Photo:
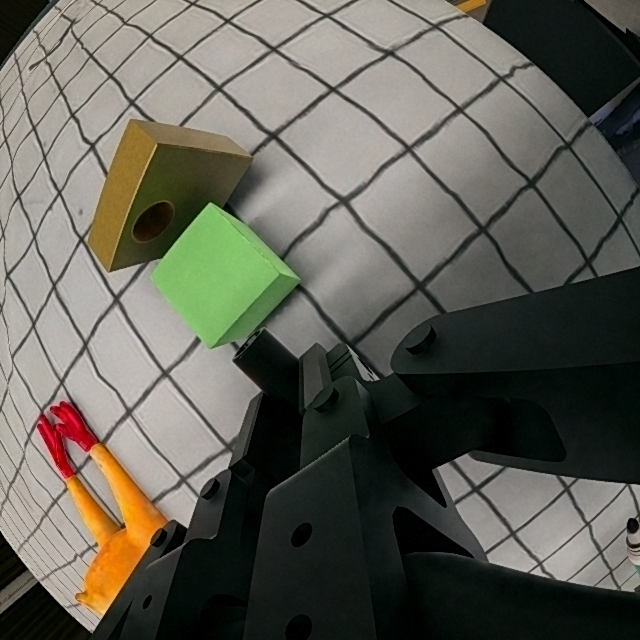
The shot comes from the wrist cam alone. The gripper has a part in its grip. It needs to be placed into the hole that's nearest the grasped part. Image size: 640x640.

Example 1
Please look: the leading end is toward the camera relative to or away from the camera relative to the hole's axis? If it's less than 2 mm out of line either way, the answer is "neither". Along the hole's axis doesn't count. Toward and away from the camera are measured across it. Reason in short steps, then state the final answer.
Leading end at (247, 343), hole at (153, 222)
Gap along the axis ≈ 54.4 mm
Pushed straight in, it lands at (140, 224)
Its miss has a component of 7.5 px toward the camera
Scale that way ≈ 1.66 px/mm
Offset = 7.5 / 1.66 = 4.5 mm
Answer: toward
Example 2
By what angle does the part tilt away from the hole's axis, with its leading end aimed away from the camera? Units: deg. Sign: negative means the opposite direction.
-15
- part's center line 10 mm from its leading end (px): (272, 367)
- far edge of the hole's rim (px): (161, 232)
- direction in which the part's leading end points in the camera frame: [-0.67, -0.70, -0.23]
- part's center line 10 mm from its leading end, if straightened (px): (272, 368)
